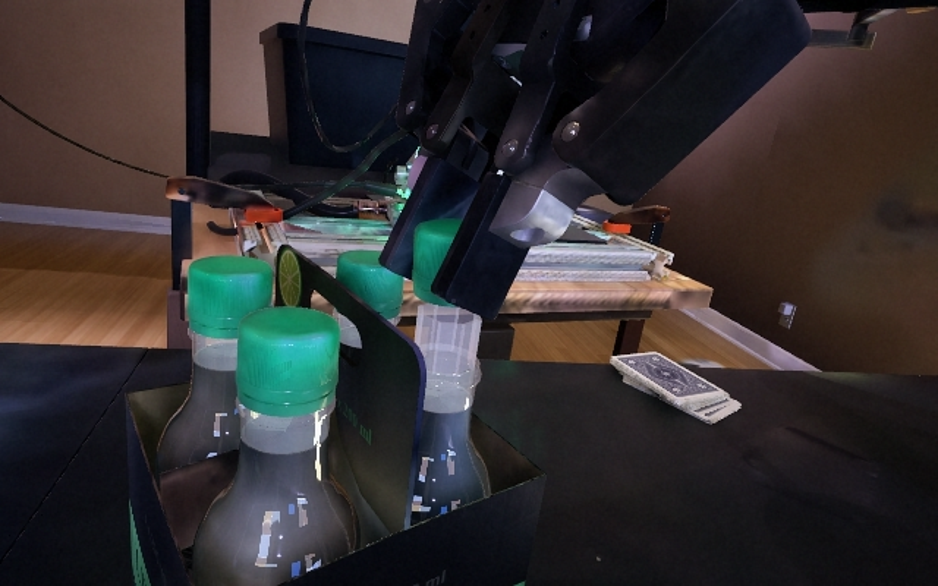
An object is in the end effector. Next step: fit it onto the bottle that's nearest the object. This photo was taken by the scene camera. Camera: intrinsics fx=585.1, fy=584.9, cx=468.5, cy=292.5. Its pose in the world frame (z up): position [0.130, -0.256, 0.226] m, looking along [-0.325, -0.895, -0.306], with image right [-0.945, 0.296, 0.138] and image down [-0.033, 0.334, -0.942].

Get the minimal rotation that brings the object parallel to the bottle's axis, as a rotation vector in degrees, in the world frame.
[1, -5, 0]

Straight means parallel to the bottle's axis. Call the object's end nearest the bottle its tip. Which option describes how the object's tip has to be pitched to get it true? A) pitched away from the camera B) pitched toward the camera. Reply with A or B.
B

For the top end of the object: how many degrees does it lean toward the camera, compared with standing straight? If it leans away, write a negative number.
+3°

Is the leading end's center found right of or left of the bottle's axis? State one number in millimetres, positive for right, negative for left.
0.4

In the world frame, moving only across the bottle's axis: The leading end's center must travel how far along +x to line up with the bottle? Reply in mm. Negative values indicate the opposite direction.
0.5

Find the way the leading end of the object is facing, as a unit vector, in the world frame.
[-0.09, -0.02, -1.00]

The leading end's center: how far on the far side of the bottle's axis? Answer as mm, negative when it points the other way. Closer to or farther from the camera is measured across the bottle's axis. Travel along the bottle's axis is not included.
0.1

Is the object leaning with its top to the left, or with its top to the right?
Top to the left
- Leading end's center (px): (453, 292)
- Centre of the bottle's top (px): (449, 312)
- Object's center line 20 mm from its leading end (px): (457, 230)
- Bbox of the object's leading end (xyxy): [413, 279, 494, 307]
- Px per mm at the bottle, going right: 3.2
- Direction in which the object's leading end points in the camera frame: [-0.06, 0.94, 0.35]
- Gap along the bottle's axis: 6.9 mm
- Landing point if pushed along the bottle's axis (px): (451, 312)
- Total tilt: 5 deg
